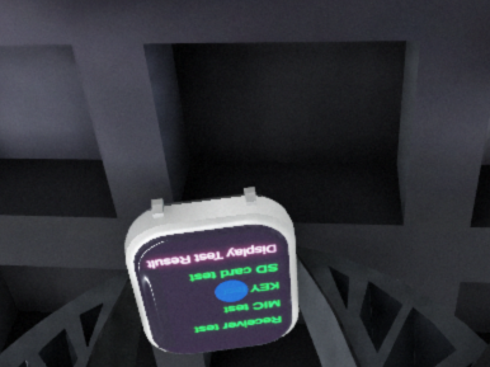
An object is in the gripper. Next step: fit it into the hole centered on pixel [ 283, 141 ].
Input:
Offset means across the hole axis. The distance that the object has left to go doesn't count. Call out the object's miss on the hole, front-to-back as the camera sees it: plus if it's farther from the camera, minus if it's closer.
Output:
+27.9 mm
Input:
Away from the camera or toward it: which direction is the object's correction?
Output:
Toward the camera.
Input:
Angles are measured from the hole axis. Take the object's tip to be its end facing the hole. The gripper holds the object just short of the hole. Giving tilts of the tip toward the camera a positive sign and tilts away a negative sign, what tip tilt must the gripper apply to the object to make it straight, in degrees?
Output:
+3°
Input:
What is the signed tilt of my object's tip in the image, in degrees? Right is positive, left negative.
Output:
-12°
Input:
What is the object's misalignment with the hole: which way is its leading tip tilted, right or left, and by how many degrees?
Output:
Left, 12 degrees
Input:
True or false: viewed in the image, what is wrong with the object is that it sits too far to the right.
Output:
False
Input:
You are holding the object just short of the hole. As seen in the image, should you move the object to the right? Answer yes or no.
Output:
Yes
